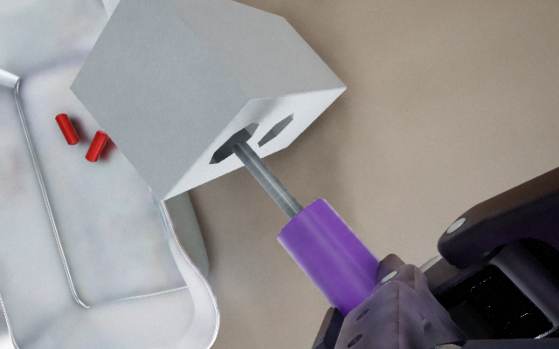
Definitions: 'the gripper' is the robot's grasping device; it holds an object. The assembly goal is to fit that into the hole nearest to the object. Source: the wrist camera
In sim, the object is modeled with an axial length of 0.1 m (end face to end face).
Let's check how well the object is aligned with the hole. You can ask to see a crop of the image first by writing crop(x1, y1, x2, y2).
crop(170, 60, 400, 290)
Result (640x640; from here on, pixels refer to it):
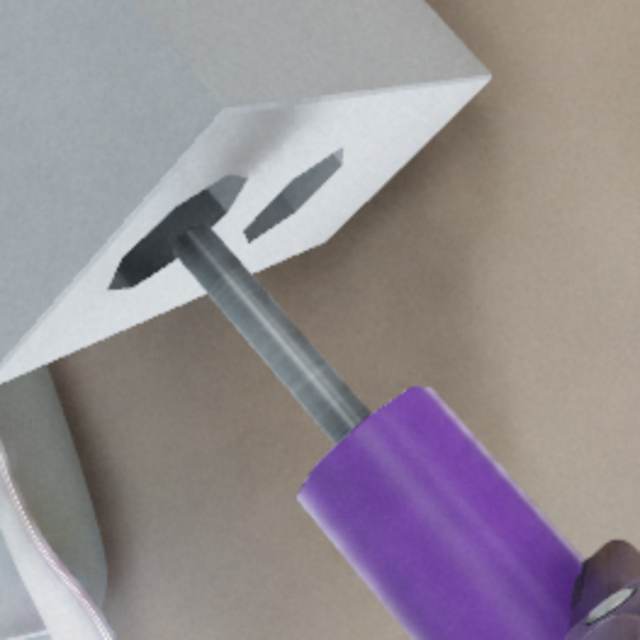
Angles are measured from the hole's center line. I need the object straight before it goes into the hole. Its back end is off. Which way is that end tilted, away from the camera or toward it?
Toward the camera.
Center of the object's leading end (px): (188, 235)
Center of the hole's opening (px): (178, 233)
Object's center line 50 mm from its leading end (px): (439, 529)
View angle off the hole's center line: 77°
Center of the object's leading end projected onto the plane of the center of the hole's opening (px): (182, 229)
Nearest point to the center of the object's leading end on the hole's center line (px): (184, 240)
